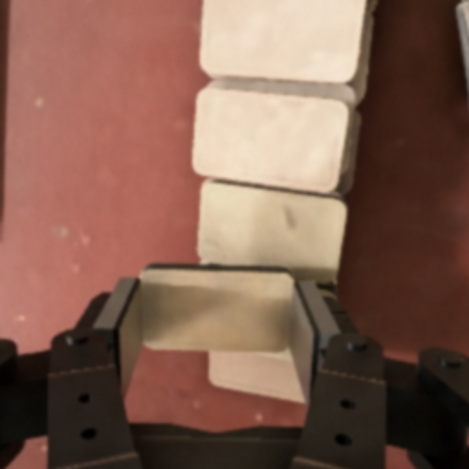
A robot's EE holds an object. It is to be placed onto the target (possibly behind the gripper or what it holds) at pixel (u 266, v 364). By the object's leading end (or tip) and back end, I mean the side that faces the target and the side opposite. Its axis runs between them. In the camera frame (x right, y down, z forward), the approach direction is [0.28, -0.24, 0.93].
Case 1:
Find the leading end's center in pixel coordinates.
(216, 304)

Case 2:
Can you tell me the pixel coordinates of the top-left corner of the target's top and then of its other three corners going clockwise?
(209, 323), (330, 342), (324, 407), (208, 385)

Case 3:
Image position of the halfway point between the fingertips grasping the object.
(216, 313)

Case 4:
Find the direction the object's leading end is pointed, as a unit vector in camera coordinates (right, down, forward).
[0.02, -0.33, 0.95]

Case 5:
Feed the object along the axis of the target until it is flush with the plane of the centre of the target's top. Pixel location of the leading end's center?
(240, 266)

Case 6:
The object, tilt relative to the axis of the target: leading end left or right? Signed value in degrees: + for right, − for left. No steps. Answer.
-15.8

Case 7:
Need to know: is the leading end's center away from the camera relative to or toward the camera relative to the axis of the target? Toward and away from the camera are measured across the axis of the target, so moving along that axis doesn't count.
Toward

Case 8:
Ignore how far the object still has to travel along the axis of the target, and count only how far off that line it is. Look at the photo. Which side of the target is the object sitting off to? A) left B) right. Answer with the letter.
A

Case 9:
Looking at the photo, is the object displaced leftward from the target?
Yes

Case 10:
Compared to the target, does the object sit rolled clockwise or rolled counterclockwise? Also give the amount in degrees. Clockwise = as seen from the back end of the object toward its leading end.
Clockwise, 0.9°

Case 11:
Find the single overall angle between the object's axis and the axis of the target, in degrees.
15.8°
